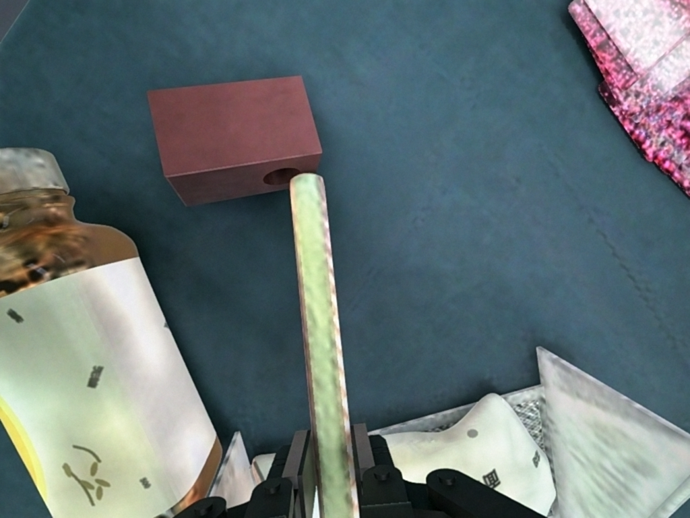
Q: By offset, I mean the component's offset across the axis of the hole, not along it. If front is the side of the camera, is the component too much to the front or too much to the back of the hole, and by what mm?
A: Too much to the front, 1.8 mm.
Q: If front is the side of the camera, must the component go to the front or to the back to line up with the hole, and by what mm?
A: To the back, 1.8 mm.
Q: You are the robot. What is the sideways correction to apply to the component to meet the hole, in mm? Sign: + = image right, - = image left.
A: -10.4 mm
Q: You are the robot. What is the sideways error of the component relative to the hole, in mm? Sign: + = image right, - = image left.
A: +10.4 mm
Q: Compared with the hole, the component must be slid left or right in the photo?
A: Left
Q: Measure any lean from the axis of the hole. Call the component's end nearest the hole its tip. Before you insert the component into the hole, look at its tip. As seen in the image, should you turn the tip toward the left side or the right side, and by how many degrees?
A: The left side, 9 degrees
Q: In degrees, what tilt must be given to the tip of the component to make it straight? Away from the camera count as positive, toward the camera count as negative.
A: +2°
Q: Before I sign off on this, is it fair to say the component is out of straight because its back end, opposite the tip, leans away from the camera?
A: Yes
